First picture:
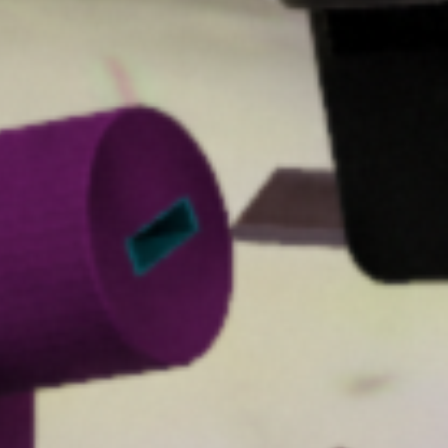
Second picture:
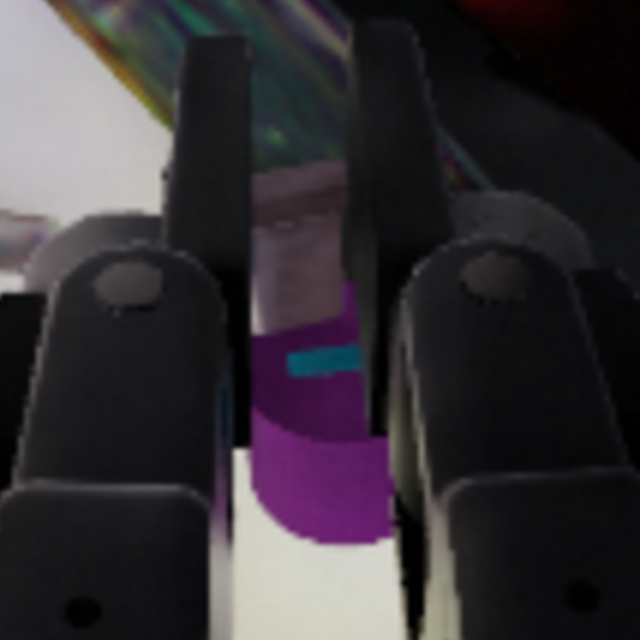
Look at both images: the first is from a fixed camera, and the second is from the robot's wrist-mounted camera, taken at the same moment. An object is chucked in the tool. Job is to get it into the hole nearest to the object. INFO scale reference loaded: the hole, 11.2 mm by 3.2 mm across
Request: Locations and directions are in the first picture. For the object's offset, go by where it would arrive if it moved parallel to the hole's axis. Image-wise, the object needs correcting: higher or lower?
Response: Lower

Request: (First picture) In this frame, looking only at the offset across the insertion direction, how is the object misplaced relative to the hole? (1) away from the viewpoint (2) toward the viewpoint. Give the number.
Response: 1

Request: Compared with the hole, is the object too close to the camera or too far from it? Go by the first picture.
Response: Too far

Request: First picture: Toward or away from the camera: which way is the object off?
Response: Away from the camera

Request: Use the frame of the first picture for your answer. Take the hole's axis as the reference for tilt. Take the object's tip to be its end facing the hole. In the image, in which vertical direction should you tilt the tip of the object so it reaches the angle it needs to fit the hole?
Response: Down

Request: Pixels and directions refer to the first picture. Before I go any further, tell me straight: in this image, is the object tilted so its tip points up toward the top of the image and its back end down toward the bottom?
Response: Yes

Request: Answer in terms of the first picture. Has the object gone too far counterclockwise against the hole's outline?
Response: Yes

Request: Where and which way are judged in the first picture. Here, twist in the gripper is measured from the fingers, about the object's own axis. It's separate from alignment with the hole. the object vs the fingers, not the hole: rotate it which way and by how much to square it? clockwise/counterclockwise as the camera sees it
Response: clockwise, 19°

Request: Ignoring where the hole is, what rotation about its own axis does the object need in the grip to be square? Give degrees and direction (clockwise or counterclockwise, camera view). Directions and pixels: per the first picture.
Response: 19° clockwise
